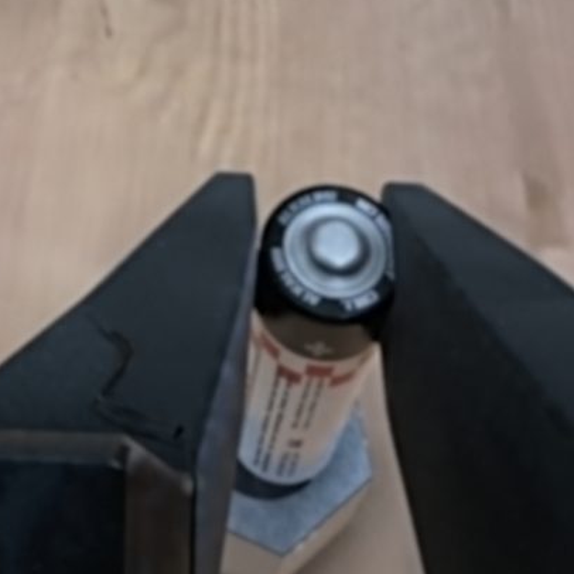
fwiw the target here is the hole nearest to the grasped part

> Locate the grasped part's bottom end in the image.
[283, 425]
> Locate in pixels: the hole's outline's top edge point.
[264, 364]
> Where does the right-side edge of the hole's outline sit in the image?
[329, 430]
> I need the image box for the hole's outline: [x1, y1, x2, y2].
[202, 364, 329, 500]
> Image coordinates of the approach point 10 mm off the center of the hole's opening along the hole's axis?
[269, 409]
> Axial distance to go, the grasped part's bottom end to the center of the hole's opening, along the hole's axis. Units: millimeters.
Unclear when looking along the axis: roughly 0 to 15 mm. A side view would settle it.
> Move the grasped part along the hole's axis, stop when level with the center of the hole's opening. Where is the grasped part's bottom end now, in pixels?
[280, 435]
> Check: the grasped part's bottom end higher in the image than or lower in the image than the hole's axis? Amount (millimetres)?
Lower, 0.7 mm
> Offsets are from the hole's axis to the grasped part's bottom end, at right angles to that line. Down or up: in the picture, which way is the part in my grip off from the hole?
down
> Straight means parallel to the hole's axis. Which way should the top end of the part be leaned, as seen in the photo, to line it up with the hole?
Left
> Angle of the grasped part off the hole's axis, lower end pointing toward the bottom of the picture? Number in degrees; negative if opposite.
4
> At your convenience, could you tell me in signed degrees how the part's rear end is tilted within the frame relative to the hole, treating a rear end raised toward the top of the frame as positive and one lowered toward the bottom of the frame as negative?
+4°
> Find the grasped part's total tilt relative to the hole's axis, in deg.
5°
